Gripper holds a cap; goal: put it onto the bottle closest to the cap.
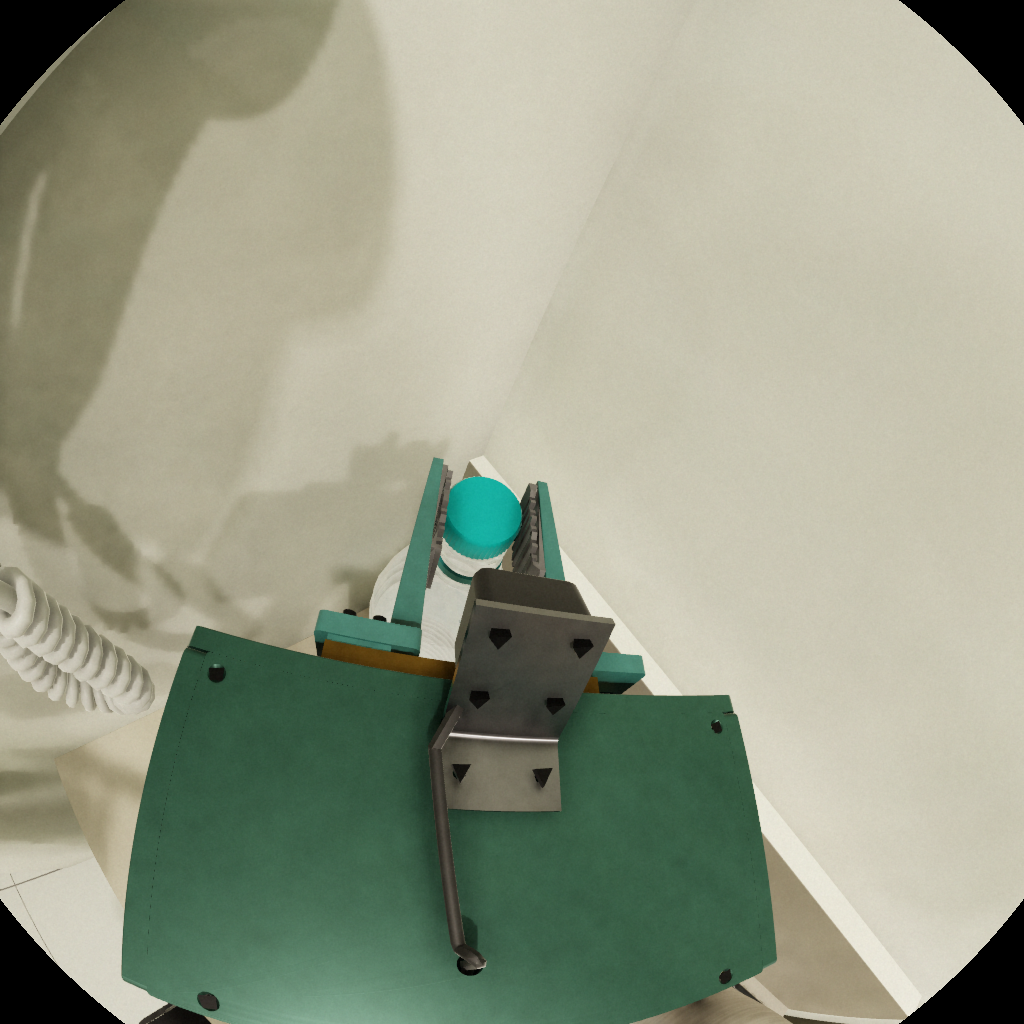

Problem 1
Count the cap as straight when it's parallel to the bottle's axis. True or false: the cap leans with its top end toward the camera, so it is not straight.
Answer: True
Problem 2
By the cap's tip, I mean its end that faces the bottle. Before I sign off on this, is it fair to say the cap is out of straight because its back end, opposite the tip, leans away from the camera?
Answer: No
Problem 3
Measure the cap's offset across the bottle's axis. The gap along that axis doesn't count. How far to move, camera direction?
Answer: 2.6 mm toward the camera.
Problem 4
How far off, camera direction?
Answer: 2.6 mm too far from the camera.
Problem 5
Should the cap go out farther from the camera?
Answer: No
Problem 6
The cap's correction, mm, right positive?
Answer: 1.5 mm
